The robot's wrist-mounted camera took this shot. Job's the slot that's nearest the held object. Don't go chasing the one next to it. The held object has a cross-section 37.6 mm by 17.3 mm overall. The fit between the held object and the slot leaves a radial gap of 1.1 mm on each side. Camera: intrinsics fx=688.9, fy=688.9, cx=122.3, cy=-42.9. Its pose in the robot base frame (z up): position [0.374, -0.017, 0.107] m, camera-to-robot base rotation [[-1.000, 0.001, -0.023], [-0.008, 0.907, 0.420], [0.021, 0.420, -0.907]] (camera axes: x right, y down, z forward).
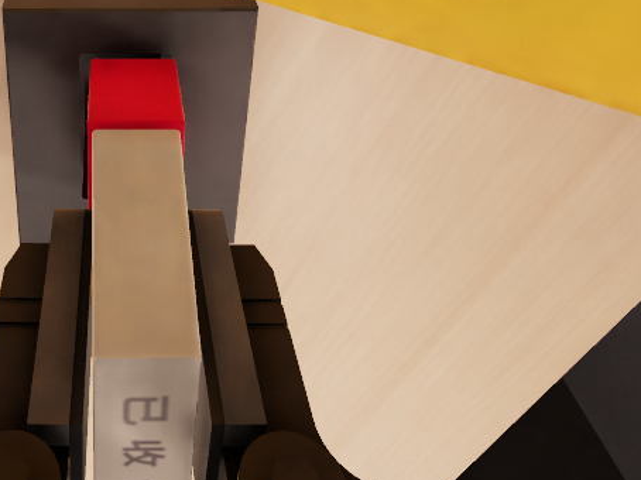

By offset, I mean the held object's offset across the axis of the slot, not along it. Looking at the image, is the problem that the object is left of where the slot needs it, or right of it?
It's right of it.
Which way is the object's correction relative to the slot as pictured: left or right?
Left
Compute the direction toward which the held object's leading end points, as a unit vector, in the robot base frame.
[-0.01, 0.02, -1.00]
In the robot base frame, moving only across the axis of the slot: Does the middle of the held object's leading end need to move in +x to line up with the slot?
Yes
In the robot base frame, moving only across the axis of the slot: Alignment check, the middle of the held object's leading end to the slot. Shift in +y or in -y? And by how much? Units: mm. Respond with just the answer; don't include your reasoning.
+y, 2.3 mm
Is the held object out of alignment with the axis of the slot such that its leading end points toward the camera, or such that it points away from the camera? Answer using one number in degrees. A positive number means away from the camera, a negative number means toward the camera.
1
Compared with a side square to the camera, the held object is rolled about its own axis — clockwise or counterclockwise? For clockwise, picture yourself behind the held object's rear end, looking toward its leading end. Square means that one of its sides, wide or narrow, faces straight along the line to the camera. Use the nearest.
Clockwise
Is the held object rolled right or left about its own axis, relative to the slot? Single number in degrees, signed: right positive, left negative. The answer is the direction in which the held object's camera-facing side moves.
0
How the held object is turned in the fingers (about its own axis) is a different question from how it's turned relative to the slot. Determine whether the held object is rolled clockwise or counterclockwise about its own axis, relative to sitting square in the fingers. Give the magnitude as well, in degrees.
Counterclockwise, 1°
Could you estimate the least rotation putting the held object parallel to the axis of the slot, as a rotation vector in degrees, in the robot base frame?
[-1, 0, 0]
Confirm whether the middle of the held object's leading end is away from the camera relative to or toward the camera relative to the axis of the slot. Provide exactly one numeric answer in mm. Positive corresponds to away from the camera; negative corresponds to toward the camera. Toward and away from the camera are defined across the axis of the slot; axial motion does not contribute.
-2.3
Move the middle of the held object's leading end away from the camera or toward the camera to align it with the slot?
Away
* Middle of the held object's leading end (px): (131, 132)
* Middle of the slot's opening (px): (124, 130)
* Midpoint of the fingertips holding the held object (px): (137, 281)
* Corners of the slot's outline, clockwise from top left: (78, 54), (171, 53), (165, 198), (82, 199)
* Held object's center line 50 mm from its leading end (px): (140, 346)
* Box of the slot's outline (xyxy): [78, 53, 171, 199]
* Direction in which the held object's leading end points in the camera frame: [-0.01, -0.40, 0.92]
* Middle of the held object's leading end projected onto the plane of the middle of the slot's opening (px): (131, 121)
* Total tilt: 1°
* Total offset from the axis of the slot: 2.7 mm
